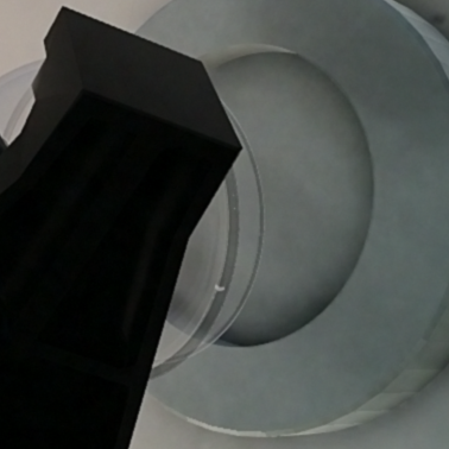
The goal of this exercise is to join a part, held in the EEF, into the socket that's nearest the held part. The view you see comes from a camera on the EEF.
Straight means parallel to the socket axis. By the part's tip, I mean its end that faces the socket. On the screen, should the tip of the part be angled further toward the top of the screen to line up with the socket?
No
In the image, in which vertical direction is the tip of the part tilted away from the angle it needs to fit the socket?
Up
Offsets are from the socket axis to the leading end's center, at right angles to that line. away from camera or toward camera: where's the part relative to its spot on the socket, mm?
away from camera, 7.1 mm
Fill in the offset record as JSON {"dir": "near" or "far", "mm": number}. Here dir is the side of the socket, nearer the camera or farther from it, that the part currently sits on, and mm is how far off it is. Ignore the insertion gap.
{"dir": "far", "mm": 7.1}
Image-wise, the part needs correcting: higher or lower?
Higher
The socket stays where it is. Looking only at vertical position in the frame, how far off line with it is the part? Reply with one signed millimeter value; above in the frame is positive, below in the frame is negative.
-9.7 mm
